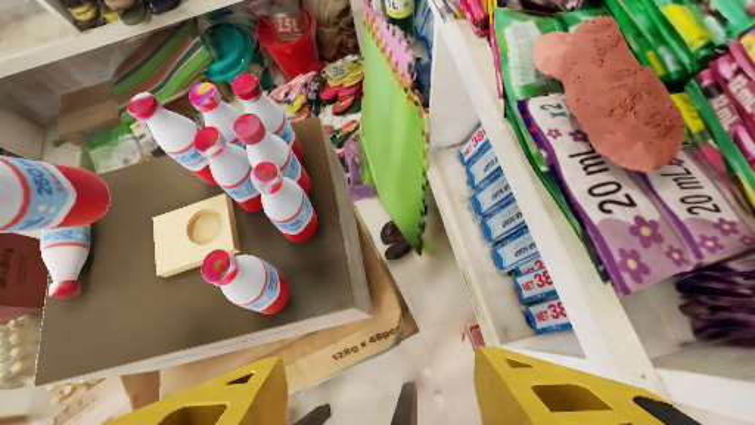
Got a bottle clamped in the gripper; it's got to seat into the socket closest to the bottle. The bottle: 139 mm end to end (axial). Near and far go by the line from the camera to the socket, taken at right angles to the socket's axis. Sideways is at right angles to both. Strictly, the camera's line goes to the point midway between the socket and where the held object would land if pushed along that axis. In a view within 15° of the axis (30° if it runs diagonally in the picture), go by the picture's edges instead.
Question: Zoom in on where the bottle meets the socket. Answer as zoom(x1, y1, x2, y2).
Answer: zoom(0, 85, 340, 425)
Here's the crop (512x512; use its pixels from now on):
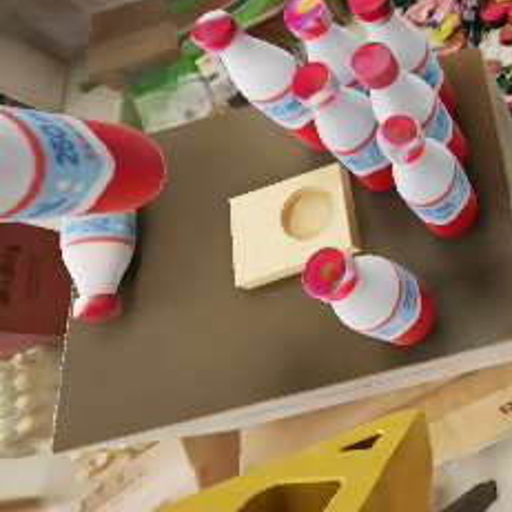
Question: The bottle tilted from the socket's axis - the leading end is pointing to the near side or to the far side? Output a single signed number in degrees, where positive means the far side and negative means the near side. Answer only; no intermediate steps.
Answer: 25
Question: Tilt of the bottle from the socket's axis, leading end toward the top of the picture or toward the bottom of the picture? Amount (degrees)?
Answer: up, 12°
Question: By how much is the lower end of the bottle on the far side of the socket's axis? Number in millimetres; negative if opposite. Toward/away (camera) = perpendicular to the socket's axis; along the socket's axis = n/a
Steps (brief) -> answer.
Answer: Leading end at [121, 168], socket at [307, 212]
Gap along the axis ≈ 143.3 mm
Pushed straight in, it lands at [288, 236]
Its miss has a component of 3.3 px to the far side
Scale that way ≈ 1.06 px/mm
Offset = 3.3 / 1.06 = 3.1 mm
Answer: 3.1
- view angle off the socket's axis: 38°
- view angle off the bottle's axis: 31°
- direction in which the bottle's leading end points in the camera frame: [-0.19, -0.02, 0.98]
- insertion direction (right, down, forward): [0.11, 0.34, 0.93]
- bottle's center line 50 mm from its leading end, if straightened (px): [16, 125]
